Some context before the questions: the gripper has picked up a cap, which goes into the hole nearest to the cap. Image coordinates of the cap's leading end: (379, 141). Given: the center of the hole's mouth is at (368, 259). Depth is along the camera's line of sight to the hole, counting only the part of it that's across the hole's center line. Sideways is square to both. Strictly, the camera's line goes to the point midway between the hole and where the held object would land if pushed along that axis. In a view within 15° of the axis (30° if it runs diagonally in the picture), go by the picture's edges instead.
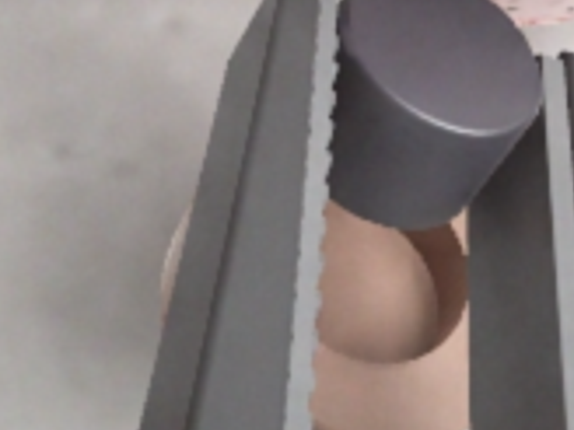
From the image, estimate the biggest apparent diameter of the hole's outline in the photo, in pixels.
220 px
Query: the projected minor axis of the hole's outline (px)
182 px
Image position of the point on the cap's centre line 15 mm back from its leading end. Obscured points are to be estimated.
(433, 63)
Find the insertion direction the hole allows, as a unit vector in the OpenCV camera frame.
[-0.32, 0.62, 0.71]
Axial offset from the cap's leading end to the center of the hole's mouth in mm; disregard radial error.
26.1 mm
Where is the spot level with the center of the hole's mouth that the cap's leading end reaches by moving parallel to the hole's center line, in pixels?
(313, 241)
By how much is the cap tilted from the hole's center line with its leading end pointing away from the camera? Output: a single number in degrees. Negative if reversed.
-7.9
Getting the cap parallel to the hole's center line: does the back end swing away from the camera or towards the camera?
Towards
